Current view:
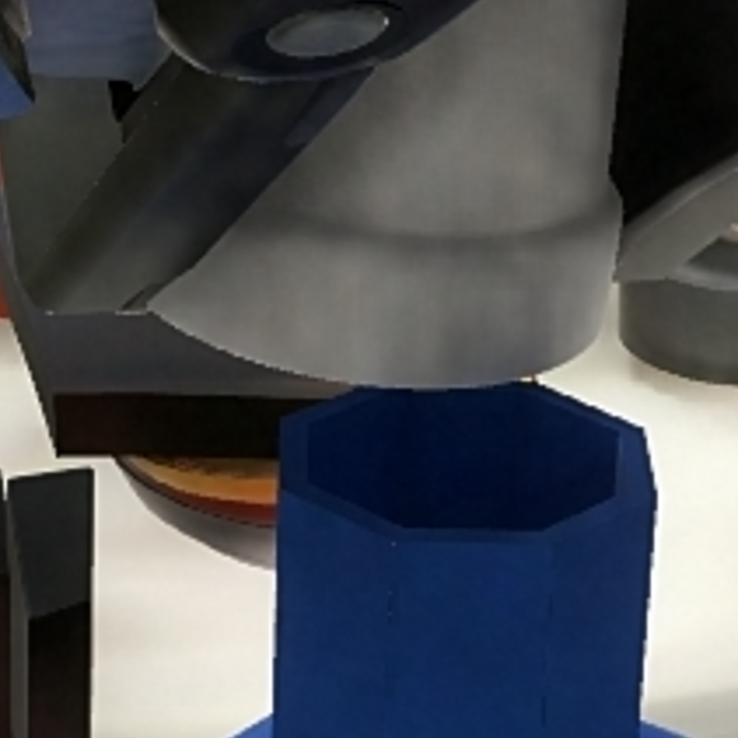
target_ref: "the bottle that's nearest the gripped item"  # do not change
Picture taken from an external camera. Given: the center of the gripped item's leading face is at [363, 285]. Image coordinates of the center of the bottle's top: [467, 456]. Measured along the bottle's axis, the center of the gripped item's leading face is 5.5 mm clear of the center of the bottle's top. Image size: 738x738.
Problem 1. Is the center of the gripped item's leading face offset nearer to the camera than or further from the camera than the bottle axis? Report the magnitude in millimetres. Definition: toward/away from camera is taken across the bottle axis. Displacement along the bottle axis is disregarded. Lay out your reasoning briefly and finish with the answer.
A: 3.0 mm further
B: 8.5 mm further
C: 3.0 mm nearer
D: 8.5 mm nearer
Leading end at [363, 285], bottle at [467, 456]
Gap along the axis ≈ 5.5 mm
Pushed straight on, it lands at [359, 381]
Its miss has a component of 70.5 px further from the camera
Scale that way ≈ 8.31 px/mm
Offset = 70.5 / 8.31 = 8.5 mm
=> B
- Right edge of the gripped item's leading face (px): [604, 317]
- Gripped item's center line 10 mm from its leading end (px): [389, 106]
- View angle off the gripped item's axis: 67°
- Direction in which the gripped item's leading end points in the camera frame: [-0.18, 0.90, 0.40]
